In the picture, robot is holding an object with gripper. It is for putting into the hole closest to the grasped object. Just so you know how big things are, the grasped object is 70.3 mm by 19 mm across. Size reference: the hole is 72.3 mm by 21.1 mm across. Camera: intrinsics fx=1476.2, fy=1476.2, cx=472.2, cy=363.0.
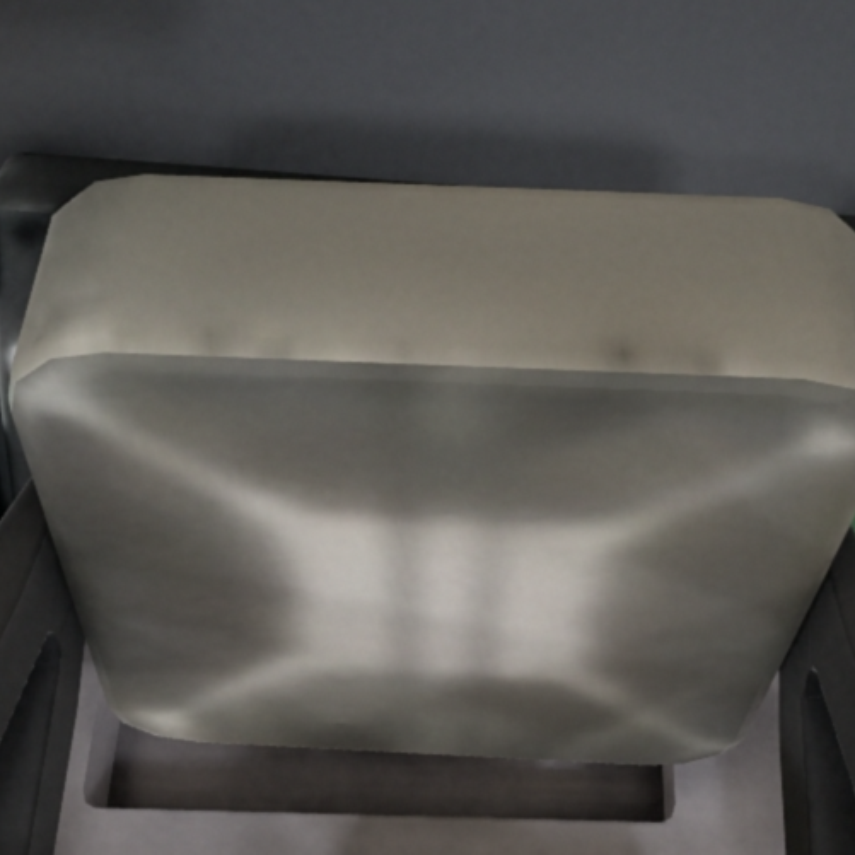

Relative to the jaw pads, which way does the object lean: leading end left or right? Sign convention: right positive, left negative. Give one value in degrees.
0
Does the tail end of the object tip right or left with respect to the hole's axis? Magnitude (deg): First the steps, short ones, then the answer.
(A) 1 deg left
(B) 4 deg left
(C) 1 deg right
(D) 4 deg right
Leading end at (428, 681)
50 mm back along its center line: (442, 449)
If it were straight, that would be at (408, 486)
The difference has a component of 39.4 px right
At about 11.19 px/mm, that's 39.4 / 11.19 = 3.5 mm
Its tail end leans asin(3.5 / 50) = 4° that way, so its leading end points left
Answer: D
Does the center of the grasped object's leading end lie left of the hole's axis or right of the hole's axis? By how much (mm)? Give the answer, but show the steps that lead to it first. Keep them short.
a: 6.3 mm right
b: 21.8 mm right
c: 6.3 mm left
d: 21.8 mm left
Leading end at (428, 681), hole at (382, 730)
Gap along the axis ≈ 13.8 mm
Pushed straight in, it lands at (431, 719)
Its miss has a component of 50.8 px right
Scale that way ≈ 8.02 px/mm
Offset = 50.8 / 8.02 = 6.3 mm
Answer: a
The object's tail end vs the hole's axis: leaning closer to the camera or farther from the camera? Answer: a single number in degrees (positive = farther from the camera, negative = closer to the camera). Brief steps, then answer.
Leading end at (428, 681)
50 mm back along its center line: (442, 449)
If it were straight, that would be at (408, 486)
The difference has a component of 32.3 px farther from the camera
At about 9.9 px/mm, that's 32.3 / 9.9 = 3.3 mm
Its tail end leans asin(3.3 / 50) = 4° that way, so its leading end points closer to the camera
Answer: 4
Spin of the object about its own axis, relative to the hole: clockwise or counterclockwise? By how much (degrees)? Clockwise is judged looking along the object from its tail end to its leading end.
0 deg
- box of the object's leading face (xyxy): [149, 595, 696, 772]
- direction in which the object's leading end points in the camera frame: [-0.05, 0.59, 0.80]
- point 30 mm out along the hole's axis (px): (365, 641)
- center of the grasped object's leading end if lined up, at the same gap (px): (374, 692)
